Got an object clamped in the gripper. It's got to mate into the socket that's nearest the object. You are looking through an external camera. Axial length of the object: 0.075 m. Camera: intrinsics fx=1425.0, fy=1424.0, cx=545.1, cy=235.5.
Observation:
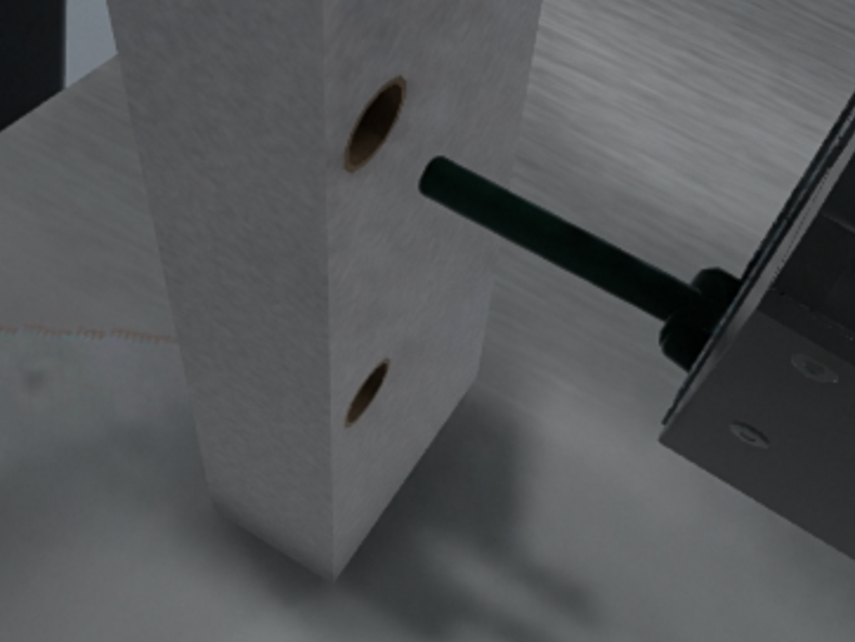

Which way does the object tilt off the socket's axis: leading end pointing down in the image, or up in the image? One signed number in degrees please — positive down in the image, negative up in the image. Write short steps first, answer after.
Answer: Leading end at (424, 171)
30 mm back along its center line: (689, 320)
If it were straight, that would be at (689, 318)
The difference has a component of 2.2 px down in the image
At about 10.36 px/mm, that's 2.2 / 10.36 = 0.2 mm
Its tail end leans asin(0.2 / 30) = 0° that way
So: 0
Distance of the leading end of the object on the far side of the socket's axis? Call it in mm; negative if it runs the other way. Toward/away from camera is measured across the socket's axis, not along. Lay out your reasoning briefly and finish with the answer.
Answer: Leading end at (424, 171), socket at (375, 124)
Gap along the axis ≈ 5.7 mm
Pushed straight in, it lands at (377, 144)
Its miss has a component of 11.1 px away from the camera
Scale that way ≈ 3.19 px/mm
Offset = 11.1 / 3.19 = 3.5 mm
So: 3.5
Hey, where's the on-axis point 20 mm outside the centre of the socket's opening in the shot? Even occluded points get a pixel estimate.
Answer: (551, 221)
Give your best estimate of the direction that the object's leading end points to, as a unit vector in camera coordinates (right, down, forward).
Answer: [-0.87, -0.49, 0.11]
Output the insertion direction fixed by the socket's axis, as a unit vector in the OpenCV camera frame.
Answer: [-0.86, -0.48, 0.18]
